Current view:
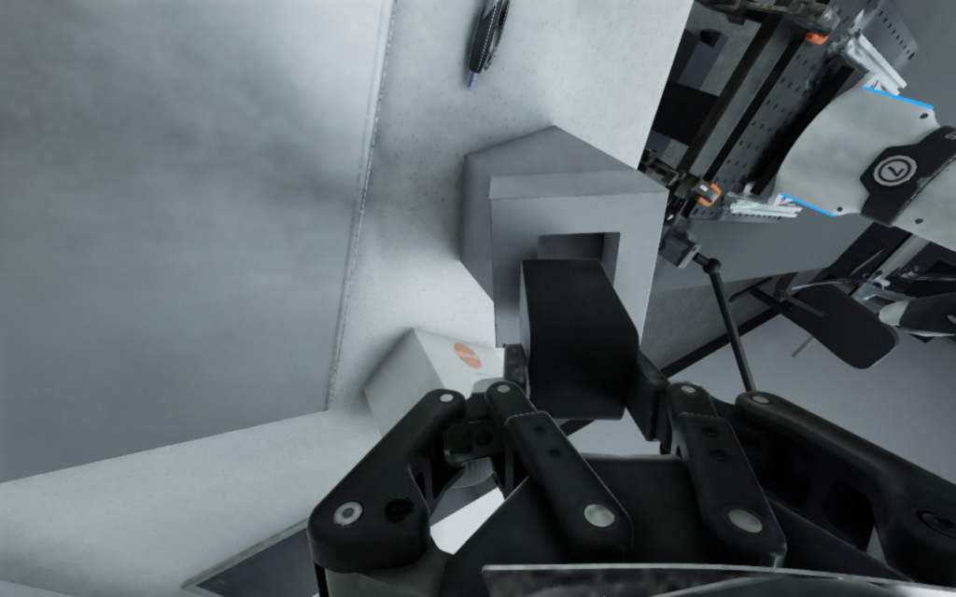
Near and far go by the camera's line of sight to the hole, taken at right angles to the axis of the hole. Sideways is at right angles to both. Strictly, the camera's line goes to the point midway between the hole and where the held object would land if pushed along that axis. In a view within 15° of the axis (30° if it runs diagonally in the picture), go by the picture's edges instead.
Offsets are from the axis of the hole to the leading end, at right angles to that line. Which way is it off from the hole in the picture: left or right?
Left
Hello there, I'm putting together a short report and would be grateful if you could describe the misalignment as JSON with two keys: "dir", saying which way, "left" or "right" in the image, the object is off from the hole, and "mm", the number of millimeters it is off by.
{"dir": "left", "mm": 13.7}
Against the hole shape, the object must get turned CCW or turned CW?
CCW
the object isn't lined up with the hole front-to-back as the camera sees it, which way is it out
back, away from the camera
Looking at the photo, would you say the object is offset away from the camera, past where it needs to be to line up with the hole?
Yes
